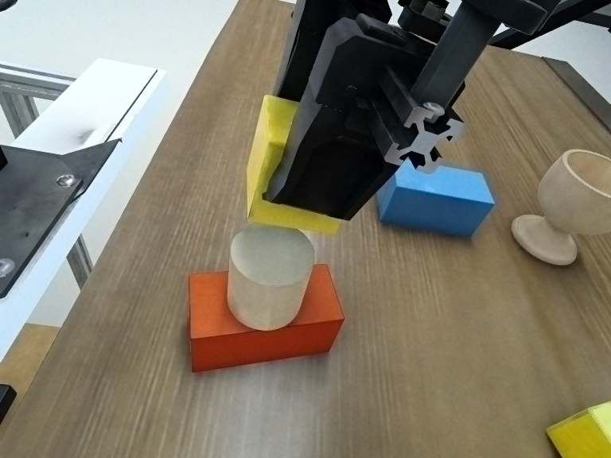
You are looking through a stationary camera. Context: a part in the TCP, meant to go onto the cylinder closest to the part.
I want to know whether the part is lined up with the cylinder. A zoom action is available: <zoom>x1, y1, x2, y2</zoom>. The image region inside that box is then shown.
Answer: <zoom>170, 80, 390, 300</zoom>
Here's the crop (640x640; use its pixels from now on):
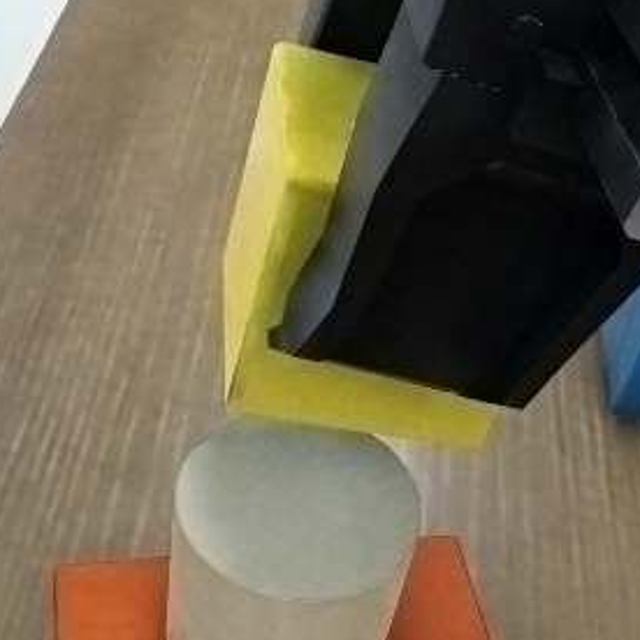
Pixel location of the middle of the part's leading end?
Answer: [345, 349]
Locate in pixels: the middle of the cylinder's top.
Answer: [300, 496]
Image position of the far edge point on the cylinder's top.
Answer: [318, 409]
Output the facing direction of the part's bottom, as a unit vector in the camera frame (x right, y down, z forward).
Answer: [-0.29, 0.72, 0.63]
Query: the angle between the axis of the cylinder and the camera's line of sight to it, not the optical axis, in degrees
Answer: 40
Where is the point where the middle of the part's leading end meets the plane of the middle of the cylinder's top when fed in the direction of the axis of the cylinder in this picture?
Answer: [329, 431]
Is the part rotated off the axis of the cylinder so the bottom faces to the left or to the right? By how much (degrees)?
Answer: 6 degrees left
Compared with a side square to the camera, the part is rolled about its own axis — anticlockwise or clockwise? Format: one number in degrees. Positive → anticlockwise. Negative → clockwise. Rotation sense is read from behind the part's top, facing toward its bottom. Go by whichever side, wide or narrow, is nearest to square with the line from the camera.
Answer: 17
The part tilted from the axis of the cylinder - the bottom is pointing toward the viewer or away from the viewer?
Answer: toward
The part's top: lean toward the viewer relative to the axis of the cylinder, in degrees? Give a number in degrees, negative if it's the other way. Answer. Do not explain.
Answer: -6
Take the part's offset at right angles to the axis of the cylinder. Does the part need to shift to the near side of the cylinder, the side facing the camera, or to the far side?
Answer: near
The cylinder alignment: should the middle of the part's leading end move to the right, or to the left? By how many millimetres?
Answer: 2 mm left
